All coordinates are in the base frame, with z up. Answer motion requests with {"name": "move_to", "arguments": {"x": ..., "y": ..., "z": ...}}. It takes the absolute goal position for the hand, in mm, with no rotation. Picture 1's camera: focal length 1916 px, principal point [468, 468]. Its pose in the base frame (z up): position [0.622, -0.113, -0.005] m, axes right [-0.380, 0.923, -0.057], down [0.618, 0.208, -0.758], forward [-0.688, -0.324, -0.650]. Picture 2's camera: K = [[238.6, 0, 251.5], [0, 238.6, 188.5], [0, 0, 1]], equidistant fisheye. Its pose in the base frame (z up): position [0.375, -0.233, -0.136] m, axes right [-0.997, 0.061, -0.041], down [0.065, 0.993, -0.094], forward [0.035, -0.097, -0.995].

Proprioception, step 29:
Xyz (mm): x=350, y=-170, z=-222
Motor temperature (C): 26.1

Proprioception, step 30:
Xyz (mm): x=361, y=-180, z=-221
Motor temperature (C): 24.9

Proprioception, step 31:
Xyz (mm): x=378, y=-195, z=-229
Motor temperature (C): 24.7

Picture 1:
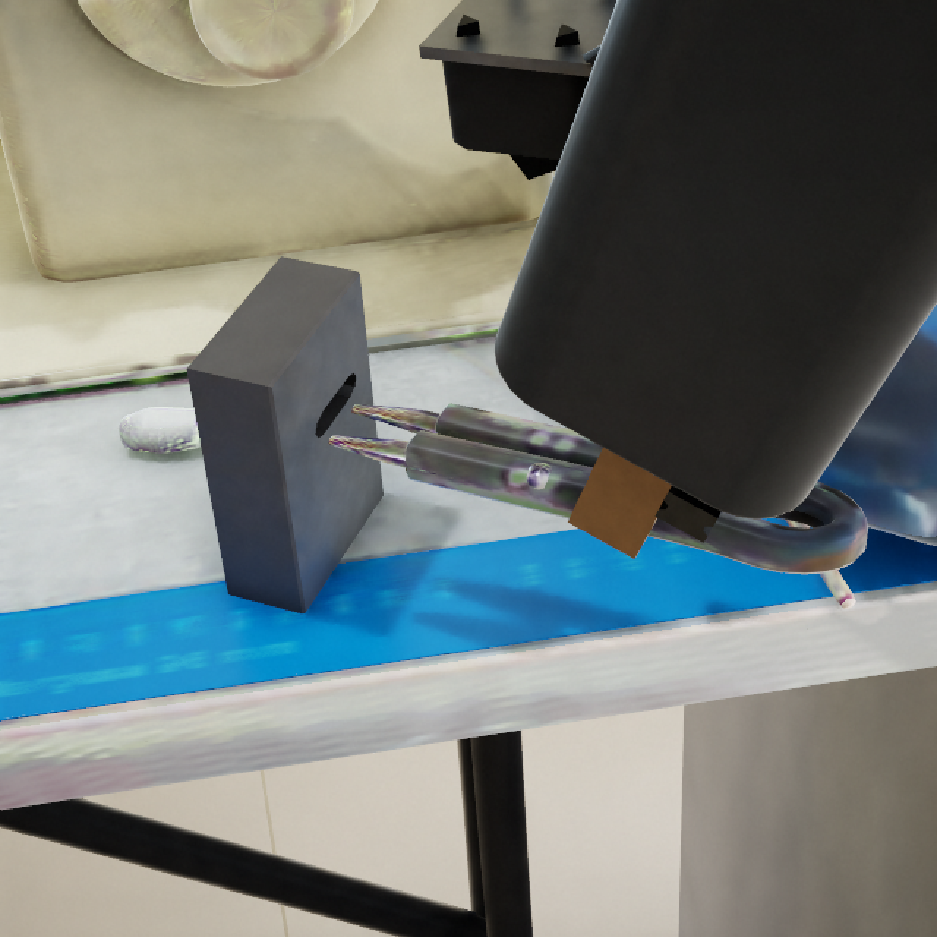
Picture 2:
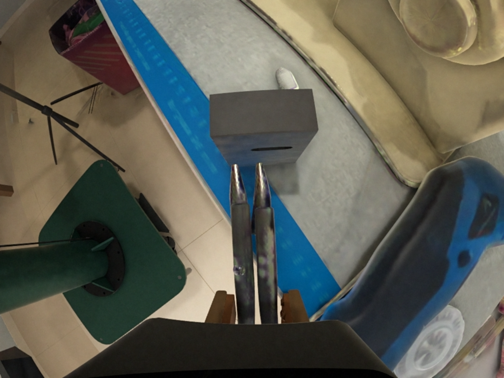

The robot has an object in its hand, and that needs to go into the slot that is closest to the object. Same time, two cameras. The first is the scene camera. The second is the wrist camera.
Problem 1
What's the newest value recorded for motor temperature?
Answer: 24.7 C
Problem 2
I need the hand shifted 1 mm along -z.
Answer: {"name": "move_to", "arguments": {"x": 378, "y": -195, "z": -230}}
